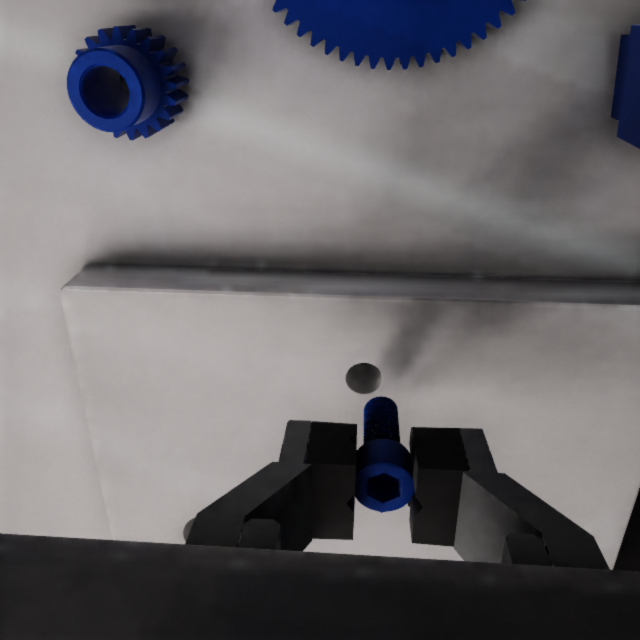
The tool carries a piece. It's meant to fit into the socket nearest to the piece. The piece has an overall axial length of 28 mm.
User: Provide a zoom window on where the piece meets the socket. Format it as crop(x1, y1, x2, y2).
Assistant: crop(290, 310, 470, 490)
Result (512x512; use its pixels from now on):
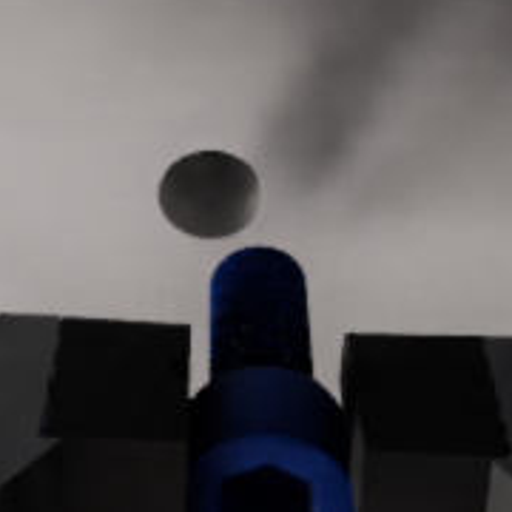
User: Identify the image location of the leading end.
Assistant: (257, 283)
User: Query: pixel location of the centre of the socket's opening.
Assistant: (210, 195)
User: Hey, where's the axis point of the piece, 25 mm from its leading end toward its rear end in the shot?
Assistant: (265, 476)
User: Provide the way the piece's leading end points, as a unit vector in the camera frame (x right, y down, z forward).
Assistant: [0.07, -0.42, 0.91]
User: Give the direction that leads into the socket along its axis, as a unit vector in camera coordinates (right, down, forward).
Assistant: [0.07, -0.46, 0.89]
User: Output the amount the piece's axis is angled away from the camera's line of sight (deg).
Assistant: 33 degrees
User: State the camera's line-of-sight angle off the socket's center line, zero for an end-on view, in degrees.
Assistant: 33 degrees
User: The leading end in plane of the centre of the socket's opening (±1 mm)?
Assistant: No
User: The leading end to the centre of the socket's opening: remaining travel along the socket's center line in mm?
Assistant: 8.4 mm
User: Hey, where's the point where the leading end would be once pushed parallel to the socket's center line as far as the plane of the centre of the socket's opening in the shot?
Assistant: (256, 227)
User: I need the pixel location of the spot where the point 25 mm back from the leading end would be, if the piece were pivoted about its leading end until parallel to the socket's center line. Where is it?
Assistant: (264, 488)
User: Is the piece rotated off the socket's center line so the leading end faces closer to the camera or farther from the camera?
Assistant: Farther
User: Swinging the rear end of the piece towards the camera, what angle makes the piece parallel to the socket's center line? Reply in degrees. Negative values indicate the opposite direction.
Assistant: -3
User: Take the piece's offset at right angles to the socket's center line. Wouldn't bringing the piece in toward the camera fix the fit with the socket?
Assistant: Yes
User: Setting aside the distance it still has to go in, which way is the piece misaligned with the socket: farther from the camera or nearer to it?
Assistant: Farther
